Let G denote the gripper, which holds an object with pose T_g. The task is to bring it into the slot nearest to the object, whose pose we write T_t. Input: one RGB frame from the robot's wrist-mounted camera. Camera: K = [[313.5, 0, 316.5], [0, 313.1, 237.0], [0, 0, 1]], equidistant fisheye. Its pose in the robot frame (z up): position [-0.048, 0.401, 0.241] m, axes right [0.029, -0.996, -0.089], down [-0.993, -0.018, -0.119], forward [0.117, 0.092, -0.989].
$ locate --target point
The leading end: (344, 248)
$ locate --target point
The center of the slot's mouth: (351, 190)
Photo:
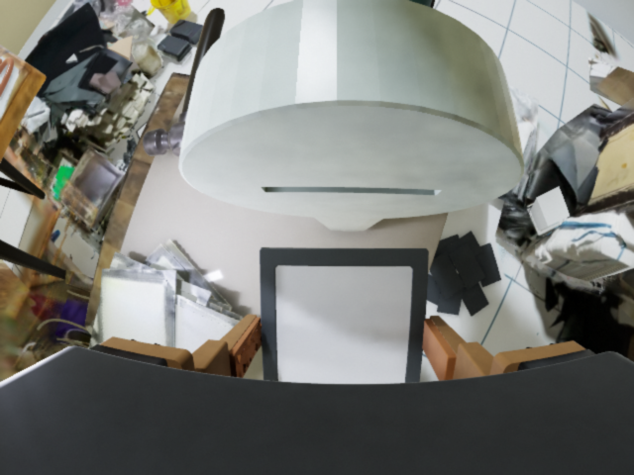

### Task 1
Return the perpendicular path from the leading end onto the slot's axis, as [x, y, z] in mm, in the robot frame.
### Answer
[0.0, -2.5, 0.4]
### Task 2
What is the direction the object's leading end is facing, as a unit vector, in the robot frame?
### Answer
[0.99, 0.01, 0.14]
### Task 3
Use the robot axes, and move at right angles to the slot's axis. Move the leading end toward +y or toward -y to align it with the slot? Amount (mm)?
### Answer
-y, 3 mm
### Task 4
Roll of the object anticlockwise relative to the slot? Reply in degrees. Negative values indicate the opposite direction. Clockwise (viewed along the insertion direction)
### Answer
-1
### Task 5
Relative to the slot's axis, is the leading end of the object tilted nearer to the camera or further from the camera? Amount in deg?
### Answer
Nearer, 8°
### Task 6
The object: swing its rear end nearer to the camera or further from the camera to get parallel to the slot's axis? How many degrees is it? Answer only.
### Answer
Nearer, 8°
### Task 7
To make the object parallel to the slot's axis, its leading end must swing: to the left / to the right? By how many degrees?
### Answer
Right, 1°
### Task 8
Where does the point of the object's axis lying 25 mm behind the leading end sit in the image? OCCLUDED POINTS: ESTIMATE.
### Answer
(343, 310)
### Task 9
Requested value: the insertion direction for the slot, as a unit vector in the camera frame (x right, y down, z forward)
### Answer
[0.03, -0.99, 0.12]
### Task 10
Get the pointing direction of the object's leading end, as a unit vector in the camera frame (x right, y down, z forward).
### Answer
[0.00, -1.00, -0.02]
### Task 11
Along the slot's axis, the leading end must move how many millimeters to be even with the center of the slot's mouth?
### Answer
23 mm
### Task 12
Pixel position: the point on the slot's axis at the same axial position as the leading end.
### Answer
(350, 248)
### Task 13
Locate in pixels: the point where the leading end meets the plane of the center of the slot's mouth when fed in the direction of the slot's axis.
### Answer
(345, 190)
